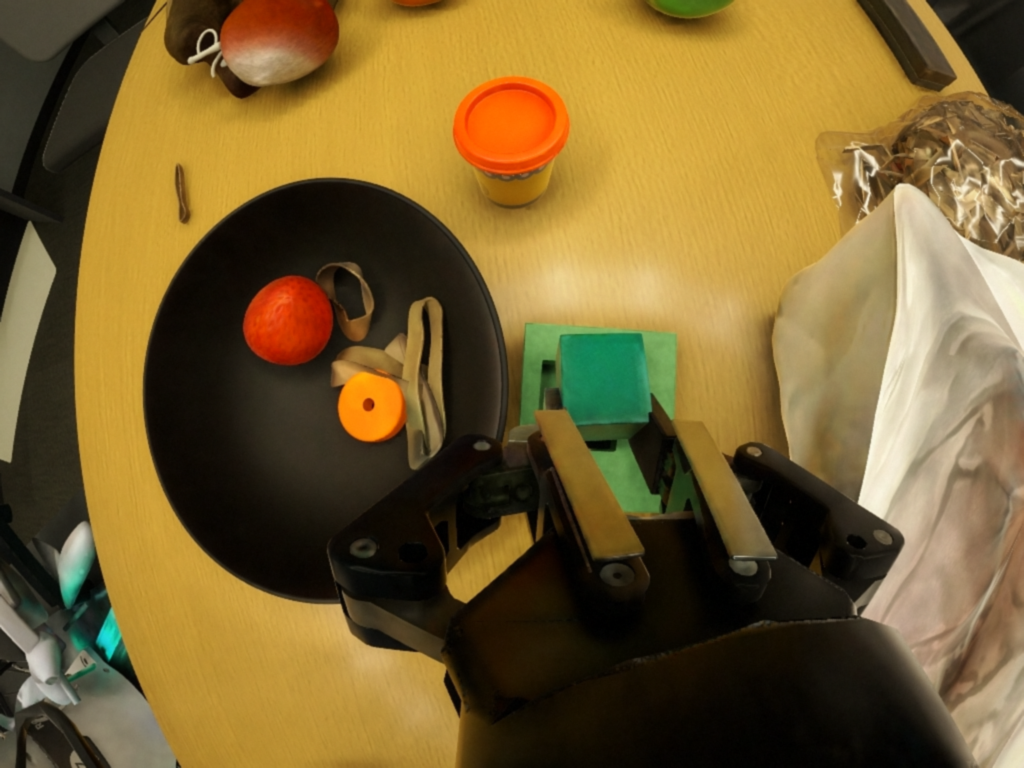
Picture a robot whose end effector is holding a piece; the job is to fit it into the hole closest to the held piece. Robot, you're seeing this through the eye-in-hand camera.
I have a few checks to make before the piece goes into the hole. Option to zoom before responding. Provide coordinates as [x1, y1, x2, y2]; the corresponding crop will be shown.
[470, 280, 660, 470]
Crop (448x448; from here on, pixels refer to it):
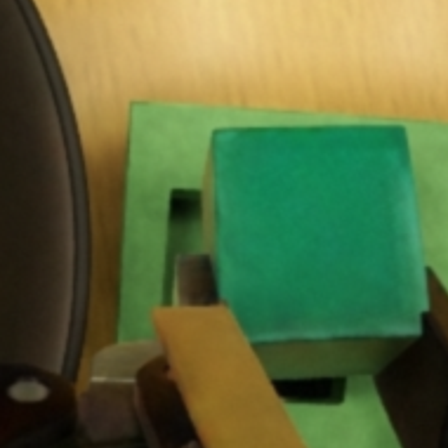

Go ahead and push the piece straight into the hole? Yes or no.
No. Swing the piece's tail end 16 degrees down in the image, pivoting on its leading end. Roll it 5 degrees clockwise, as seen from its tail end. Shift the piece 0.56 cm left and 0.27 cm down in the image. Then guide it straight in.

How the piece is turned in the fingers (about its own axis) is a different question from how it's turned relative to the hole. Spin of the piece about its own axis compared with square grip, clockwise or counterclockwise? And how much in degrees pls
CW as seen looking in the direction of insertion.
Counterclockwise, 3 degrees

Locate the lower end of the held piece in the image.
(294,280)

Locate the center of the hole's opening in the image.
(257,297)

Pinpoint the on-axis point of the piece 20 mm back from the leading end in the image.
(313,239)

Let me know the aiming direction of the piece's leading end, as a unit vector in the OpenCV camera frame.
[0.03, 0.34, 0.94]

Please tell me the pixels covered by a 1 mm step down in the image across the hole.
5.7

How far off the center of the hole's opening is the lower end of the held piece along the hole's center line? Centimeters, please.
Unclear when looking along the axis: roughly 0.00 to 1.10 cm. A look from the side would settle it.

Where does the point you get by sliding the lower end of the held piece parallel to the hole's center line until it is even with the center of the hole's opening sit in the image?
(288,282)
